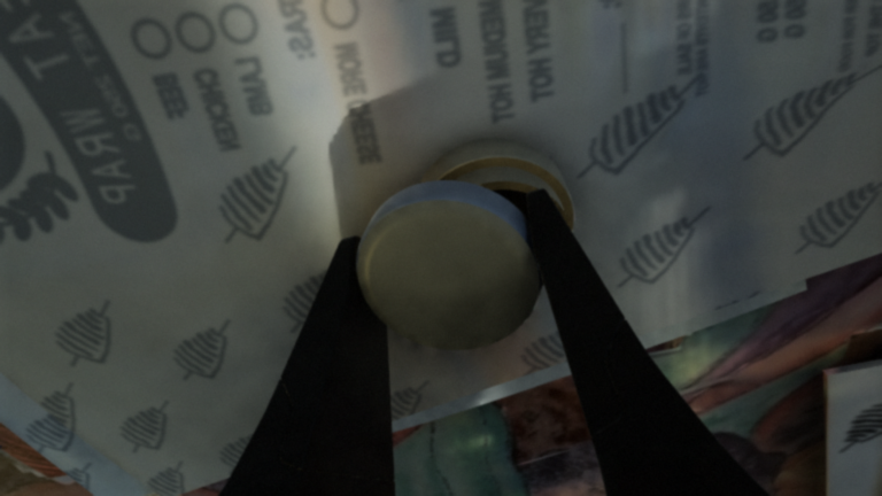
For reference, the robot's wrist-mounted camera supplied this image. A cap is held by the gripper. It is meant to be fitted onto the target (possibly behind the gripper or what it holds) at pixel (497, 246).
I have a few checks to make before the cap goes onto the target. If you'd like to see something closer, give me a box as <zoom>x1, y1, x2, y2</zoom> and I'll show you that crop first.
<zoom>180, 40, 620, 480</zoom>
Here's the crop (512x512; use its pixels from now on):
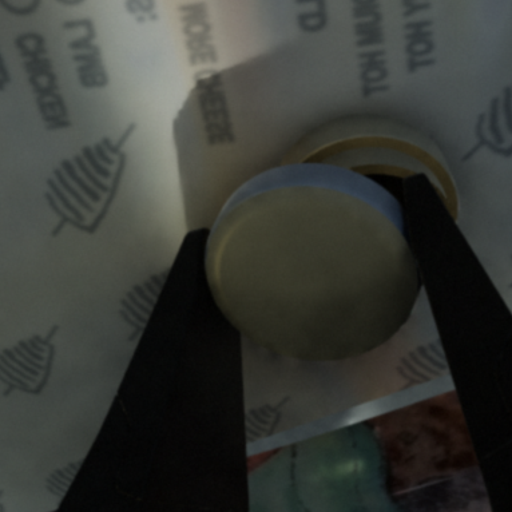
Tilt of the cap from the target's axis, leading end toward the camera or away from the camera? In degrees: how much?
4 degrees away
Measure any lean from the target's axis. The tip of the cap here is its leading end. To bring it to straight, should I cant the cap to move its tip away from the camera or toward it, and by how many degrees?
Tip toward the camera, 4°
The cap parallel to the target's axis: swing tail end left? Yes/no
no
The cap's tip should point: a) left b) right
a
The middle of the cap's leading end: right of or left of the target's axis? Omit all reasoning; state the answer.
left
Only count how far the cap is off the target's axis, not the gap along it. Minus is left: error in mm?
-10.8 mm
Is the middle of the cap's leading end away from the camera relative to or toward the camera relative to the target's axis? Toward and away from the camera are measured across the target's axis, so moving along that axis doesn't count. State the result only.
toward
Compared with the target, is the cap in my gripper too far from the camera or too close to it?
It's too close to the camera.
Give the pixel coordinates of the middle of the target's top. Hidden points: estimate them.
[369, 239]
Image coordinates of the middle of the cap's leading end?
[315, 256]
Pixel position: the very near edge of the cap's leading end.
[300, 161]
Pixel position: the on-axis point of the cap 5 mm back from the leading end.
[312, 271]
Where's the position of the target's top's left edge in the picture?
[285, 251]
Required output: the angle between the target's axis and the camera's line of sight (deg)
36
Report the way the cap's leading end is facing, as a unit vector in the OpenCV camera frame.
[0.14, -0.53, 0.84]
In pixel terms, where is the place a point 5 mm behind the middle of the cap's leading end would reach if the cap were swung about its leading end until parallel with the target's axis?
[316, 272]
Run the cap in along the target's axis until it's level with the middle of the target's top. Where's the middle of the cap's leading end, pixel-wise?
[314, 239]
